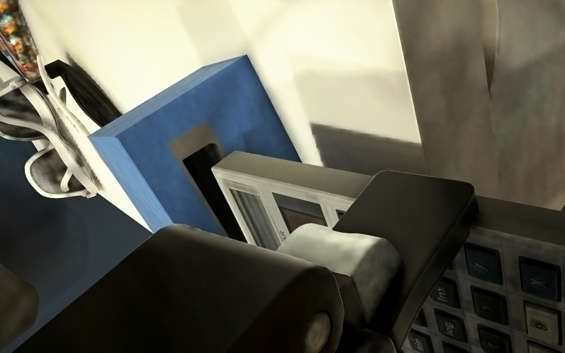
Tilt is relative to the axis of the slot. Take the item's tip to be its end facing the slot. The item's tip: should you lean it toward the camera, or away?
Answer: away
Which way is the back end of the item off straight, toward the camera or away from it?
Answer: Away from the camera, by 14.9°.
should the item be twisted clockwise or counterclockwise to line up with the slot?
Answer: clockwise
